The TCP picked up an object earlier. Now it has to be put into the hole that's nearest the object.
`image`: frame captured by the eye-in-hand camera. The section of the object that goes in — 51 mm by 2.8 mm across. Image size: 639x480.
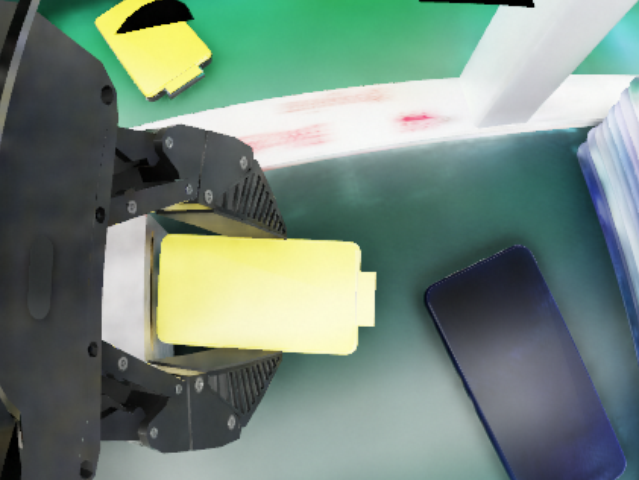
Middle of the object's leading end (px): [158, 287]
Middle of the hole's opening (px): [151, 289]
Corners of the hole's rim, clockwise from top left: [151, 236], [153, 238], [152, 343], [150, 343]
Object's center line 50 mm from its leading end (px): [258, 293]
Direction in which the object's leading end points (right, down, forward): [-0.99, -0.05, -0.15]
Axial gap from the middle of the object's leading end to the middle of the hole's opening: 0.0050 m
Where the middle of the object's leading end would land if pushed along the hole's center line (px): [148, 288]
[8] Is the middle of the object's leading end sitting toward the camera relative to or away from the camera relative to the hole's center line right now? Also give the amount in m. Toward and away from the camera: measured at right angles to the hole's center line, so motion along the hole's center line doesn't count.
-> Hard to tell from this view: somewhere between 0.0070 m toward and 0.0030 m away. I'd look again from closer, or from another side.
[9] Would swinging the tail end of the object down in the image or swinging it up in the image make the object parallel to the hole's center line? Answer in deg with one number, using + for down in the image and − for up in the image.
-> -6
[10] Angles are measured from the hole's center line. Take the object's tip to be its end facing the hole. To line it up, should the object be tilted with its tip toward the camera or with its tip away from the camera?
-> Tilt it 6° with its tip toward the camera.
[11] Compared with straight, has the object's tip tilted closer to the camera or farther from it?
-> Farther from the camera.
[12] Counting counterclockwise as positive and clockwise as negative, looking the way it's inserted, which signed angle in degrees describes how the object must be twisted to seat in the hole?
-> -9°
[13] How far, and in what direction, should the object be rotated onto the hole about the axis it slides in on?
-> 9 degrees clockwise
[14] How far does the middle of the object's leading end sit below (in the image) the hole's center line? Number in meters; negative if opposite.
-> -0.0004
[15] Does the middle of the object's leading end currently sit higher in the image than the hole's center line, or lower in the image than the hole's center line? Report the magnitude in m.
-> Higher, 0.0004 m
